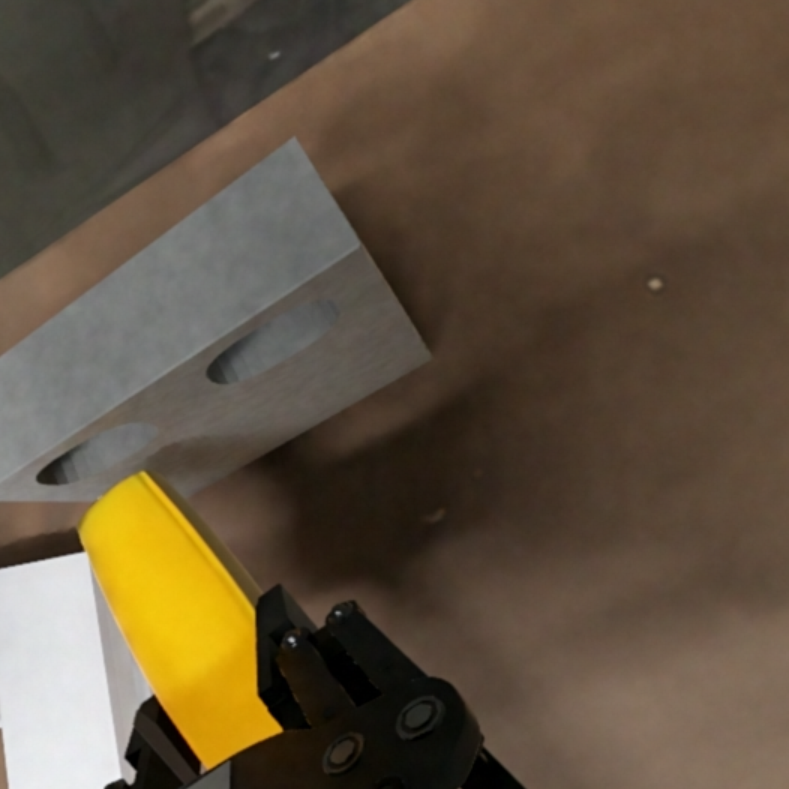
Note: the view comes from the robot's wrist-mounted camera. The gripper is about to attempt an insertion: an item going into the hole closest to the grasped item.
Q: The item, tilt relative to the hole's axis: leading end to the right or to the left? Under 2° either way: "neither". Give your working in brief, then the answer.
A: Leading end at (113, 493)
50 mm back along its center line: (226, 667)
If it were straight, that would be at (195, 687)
The difference has a component of 35.7 px to the right
At about 4.42 px/mm, that's 35.7 / 4.42 = 8.1 mm
Its rear end leans asin(8.1 / 50) = 9° that way, so its leading end points to the left
Answer: Left
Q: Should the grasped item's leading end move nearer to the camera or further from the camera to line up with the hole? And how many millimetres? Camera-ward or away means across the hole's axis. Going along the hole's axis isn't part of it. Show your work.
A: Leading end at (113, 493), hole at (97, 455)
Gap along the axis ≈ 9.4 mm
Pushed straight in, it lands at (100, 461)
Its miss has a component of 6.4 px further from the camera
Scale that way ≈ 1.2 px/mm
Offset = 6.4 / 1.2 = 5.3 mm
Answer: Nearer, 5.3 mm
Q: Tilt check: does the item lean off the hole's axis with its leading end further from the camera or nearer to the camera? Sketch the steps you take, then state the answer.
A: If it were straight, the item would be seen about 76° from end-on
It's seen about 67° from end-on
Its rear end leans 76 - 67 = 9° nearer to the camera, so its leading end points further from the camera
Answer: Further
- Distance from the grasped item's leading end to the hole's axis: 5.4 mm
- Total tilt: 13°
